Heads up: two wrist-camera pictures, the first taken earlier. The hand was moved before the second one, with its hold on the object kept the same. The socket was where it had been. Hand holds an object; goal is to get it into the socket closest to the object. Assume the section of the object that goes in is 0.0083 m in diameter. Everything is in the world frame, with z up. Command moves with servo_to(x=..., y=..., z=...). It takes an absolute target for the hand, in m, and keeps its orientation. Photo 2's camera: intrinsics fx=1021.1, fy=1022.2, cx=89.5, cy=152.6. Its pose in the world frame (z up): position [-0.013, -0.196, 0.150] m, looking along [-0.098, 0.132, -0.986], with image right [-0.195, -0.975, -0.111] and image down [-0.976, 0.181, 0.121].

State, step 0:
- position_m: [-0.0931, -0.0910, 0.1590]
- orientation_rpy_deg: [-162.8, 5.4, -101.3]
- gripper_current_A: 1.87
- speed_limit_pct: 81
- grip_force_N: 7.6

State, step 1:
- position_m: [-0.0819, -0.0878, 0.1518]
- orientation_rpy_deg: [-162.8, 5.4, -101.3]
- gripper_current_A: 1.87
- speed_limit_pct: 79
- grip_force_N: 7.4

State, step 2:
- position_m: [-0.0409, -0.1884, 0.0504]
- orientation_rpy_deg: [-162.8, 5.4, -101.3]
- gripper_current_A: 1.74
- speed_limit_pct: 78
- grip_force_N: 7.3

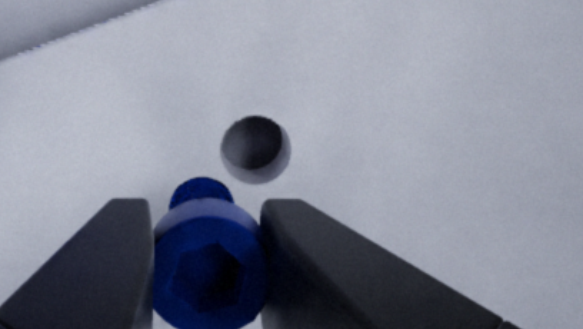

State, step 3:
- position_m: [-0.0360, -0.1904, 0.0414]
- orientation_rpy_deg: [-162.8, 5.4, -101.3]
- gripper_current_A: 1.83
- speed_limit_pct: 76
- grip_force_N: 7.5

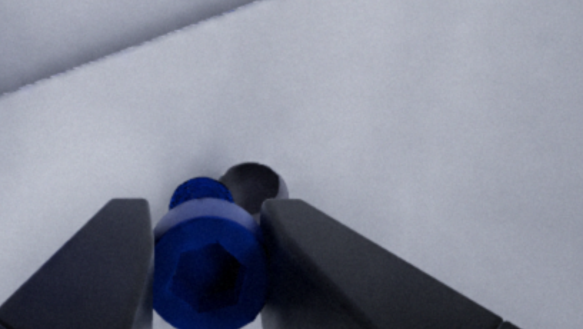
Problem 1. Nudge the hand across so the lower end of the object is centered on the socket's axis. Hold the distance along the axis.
servo_to(x=-0.0363, y=-0.1966, z=0.0414)

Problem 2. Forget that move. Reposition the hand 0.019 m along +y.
servo_to(x=-0.0360, y=-0.1714, z=0.0414)

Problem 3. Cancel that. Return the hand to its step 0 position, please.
servo_to(x=-0.0931, y=-0.0910, z=0.1590)
